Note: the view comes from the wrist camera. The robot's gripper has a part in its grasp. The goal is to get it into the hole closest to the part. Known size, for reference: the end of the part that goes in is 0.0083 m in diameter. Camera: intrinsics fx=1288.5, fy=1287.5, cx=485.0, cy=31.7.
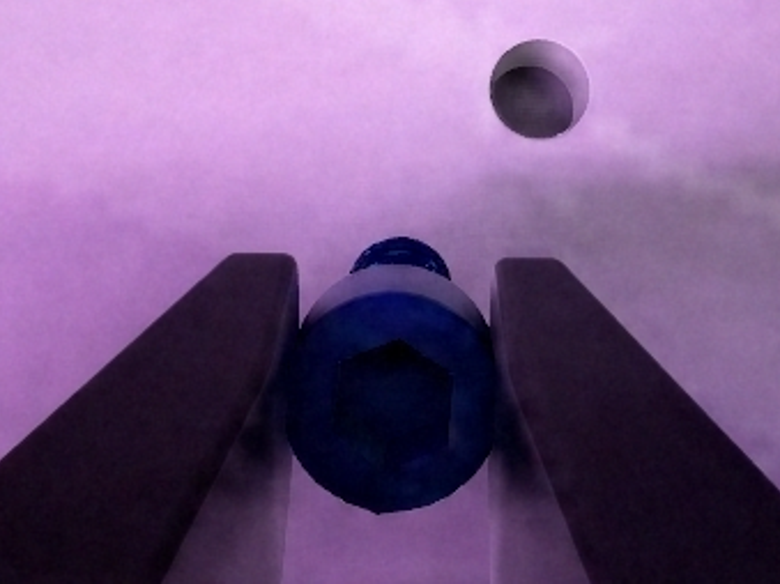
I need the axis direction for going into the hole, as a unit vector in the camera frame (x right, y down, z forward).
[-0.04, 0.19, 0.98]
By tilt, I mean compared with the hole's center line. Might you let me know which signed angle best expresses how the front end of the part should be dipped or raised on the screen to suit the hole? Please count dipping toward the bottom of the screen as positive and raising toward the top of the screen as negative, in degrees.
+13°
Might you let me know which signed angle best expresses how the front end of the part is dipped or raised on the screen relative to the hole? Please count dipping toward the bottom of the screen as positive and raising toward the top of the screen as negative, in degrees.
-13°
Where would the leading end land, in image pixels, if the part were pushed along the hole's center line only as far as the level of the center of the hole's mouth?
[403, 287]
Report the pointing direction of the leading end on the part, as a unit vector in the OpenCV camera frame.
[-0.04, -0.03, 1.00]
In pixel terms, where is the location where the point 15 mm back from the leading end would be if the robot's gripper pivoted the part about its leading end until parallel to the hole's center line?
[393, 287]
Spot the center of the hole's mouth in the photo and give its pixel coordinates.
[539, 88]
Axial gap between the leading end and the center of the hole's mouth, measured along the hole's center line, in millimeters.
Unclear from nearly end-on: about 5 to 17 mm. A look from the side would settle it.
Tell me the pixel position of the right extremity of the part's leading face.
[452, 287]
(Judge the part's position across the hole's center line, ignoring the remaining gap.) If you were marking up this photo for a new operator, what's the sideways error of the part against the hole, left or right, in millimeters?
Left, 12.2 mm
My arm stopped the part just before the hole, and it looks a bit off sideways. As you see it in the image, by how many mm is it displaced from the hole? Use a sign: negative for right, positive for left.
+12.2 mm
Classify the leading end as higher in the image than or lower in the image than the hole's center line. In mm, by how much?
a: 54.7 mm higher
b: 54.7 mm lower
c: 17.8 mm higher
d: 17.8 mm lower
d
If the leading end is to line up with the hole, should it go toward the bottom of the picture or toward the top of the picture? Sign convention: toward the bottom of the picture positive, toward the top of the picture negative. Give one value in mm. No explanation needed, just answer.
-17.8
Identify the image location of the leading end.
[399, 287]
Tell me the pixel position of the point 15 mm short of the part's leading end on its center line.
[394, 338]
